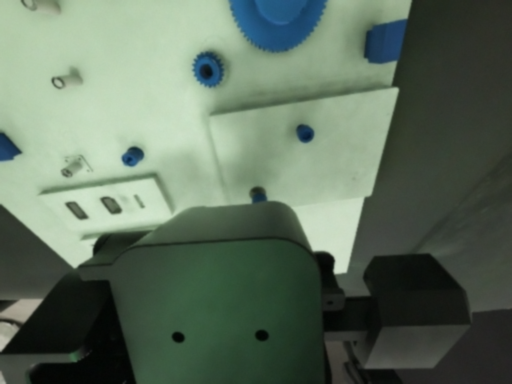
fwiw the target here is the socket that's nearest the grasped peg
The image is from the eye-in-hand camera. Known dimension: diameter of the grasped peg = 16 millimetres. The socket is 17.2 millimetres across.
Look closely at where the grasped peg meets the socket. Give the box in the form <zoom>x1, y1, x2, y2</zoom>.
<zoom>200, 140, 300, 240</zoom>
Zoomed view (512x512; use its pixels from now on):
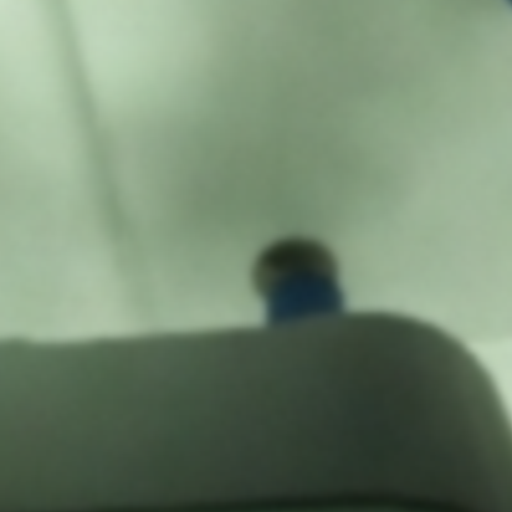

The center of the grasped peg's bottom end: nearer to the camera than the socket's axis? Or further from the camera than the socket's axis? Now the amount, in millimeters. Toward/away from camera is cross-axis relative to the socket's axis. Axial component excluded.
Further, 4.3 mm

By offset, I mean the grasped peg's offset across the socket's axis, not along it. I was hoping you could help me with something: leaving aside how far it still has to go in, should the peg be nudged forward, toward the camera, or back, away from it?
forward
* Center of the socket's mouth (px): (295, 274)
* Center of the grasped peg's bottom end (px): (305, 301)
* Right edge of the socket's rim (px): (338, 269)
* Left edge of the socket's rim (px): (251, 280)
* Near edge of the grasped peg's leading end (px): (301, 270)
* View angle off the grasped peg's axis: 42°
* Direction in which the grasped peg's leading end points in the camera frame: [0.02, -0.64, 0.77]
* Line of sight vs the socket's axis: 36°
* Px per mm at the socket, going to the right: 5.1
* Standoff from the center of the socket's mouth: 3.3 mm
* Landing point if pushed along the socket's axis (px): (304, 291)
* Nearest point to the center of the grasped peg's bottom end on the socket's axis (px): (296, 284)
